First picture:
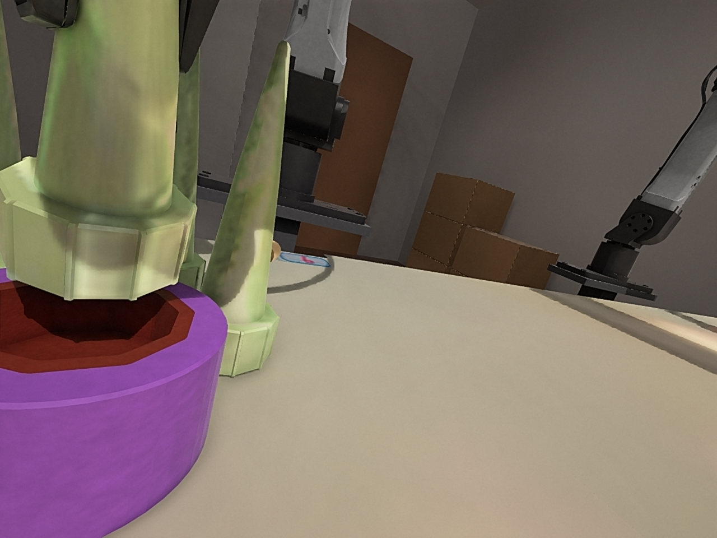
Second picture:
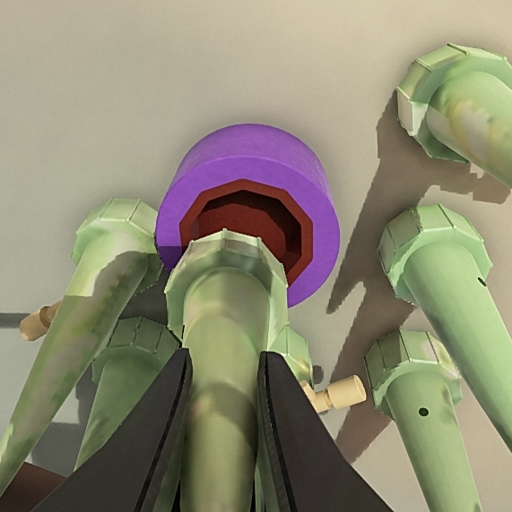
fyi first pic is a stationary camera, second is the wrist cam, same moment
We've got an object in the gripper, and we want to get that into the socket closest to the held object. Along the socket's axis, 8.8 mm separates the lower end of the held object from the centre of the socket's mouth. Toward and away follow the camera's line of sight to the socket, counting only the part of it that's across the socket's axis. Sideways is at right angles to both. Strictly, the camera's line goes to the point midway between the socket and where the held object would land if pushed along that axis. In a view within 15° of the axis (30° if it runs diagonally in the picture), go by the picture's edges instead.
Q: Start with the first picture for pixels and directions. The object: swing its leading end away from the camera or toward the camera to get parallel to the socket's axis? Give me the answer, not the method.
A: Toward
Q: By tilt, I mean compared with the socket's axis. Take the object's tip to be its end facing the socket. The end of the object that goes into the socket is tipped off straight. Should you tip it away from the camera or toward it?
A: toward
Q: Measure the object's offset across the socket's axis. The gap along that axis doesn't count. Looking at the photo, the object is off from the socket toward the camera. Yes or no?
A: No
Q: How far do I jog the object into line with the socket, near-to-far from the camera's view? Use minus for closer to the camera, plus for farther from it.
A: -9 mm
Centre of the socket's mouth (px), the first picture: [85, 312]
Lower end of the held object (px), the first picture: [102, 256]
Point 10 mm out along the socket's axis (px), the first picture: [89, 265]
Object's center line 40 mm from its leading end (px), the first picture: [122, 55]
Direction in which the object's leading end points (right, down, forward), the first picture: [-0.40, 0.82, 0.42]
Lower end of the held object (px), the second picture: [228, 283]
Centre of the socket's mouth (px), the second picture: [245, 241]
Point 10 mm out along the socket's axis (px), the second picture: [243, 260]
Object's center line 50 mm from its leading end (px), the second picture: [222, 392]
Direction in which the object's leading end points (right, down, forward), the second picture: [0.03, -0.16, 0.99]
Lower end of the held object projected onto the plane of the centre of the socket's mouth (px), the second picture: [230, 265]
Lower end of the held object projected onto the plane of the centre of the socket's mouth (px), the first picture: [99, 293]
